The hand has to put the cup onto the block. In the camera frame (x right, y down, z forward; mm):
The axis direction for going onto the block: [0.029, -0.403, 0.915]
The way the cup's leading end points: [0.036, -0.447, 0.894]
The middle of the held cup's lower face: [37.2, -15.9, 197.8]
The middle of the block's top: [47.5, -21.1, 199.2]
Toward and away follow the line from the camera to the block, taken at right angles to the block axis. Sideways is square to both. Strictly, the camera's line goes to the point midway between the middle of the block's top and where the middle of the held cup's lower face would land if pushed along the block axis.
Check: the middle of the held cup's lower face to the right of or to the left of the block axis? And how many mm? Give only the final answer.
left, 10.9 mm

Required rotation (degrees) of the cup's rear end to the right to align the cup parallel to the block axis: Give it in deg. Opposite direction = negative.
2

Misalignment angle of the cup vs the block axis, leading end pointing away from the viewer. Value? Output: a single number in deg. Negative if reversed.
-2
